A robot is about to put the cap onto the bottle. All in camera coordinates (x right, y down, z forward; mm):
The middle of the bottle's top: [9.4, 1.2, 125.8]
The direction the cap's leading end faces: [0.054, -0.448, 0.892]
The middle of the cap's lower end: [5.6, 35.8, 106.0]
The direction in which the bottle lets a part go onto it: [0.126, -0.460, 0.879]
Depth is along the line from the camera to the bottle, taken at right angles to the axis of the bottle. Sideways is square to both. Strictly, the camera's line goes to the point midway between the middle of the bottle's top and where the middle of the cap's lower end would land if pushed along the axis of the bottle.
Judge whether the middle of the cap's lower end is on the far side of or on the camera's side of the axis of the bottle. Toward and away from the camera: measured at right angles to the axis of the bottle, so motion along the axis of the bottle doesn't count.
Far side
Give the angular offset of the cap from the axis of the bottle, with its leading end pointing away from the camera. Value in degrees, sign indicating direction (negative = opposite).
1.2
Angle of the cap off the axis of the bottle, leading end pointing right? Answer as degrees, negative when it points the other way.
-4.1
